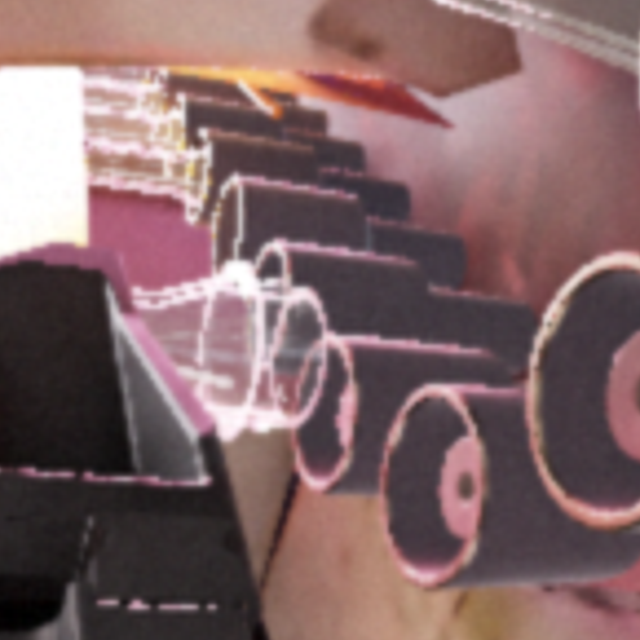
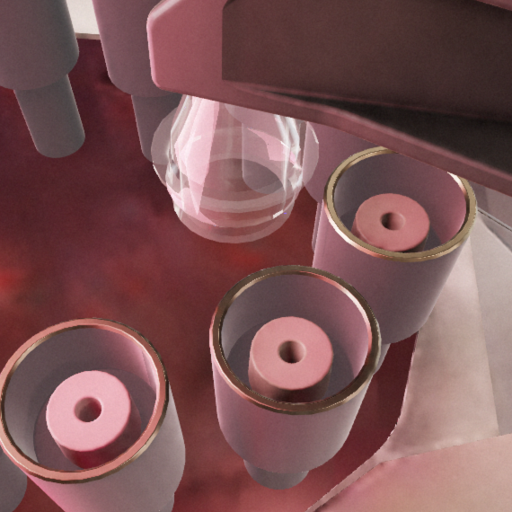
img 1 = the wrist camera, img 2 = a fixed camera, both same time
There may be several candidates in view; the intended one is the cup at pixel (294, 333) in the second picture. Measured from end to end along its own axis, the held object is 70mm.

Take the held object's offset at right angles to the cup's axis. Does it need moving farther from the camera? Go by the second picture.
No.
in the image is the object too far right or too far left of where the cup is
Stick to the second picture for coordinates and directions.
too far left
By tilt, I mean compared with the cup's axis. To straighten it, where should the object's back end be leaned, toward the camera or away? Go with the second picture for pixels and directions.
It should be leaned toward the camera.
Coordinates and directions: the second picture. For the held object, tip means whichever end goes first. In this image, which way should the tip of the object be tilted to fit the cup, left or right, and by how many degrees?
Right, 2 degrees
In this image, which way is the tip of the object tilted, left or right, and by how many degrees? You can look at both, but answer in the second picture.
Left, 2 degrees
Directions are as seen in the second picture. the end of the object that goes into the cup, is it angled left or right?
left
